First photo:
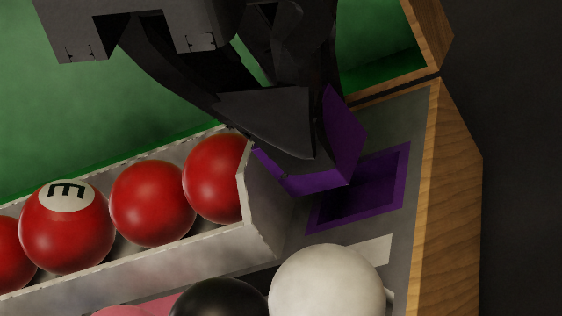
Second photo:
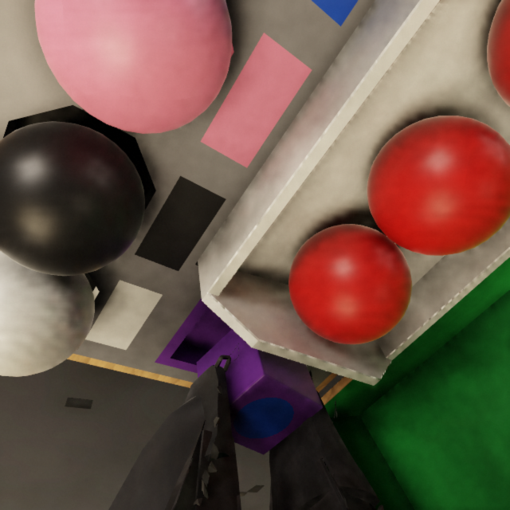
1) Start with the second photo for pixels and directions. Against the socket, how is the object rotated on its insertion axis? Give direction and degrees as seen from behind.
Clockwise 11°
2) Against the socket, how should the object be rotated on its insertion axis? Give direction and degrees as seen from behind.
Anticlockwise 11°
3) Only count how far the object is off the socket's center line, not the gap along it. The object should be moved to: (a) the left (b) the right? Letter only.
a
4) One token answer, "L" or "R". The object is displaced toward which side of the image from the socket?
R
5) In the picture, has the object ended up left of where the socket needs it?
No
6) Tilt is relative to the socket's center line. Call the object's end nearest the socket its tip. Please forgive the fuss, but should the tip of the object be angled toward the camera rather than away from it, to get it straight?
Yes
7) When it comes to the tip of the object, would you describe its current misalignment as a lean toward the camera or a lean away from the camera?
Away
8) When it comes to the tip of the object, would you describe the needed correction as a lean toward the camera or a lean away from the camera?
Toward
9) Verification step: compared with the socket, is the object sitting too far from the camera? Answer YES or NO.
NO
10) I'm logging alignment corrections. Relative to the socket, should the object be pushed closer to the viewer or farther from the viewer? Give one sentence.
It should be pushed farther from the viewer.
